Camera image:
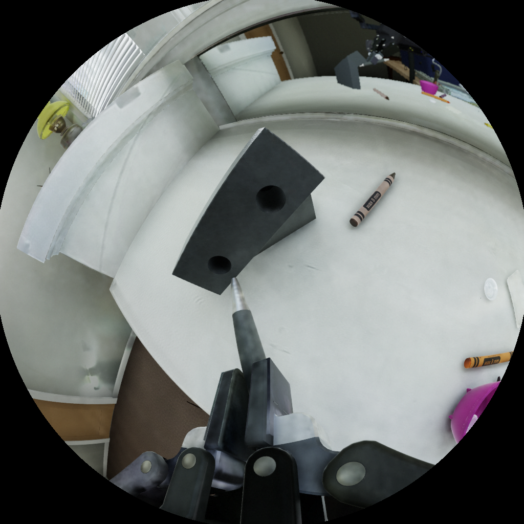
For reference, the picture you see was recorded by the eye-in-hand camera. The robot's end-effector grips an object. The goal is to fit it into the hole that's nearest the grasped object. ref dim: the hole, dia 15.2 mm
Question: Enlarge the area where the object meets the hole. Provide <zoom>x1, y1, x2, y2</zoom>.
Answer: <zoom>190, 250, 290, 350</zoom>
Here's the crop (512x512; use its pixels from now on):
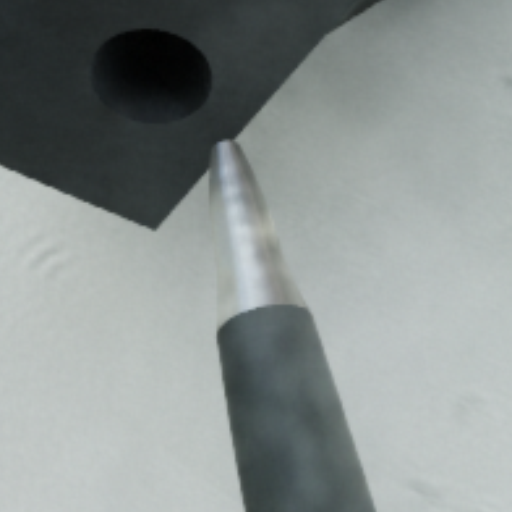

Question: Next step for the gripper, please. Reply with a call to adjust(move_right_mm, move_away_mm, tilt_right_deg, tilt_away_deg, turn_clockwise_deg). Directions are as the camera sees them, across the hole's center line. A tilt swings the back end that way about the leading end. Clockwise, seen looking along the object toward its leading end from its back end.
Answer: adjust(-9.6, -1.0, -11, -5, 0)
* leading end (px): (225, 148)
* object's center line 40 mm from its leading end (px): (301, 479)
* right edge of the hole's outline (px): (212, 84)
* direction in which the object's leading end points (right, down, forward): [-0.26, -0.72, 0.65]
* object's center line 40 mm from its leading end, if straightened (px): (219, 468)
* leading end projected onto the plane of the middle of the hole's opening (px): (227, 91)
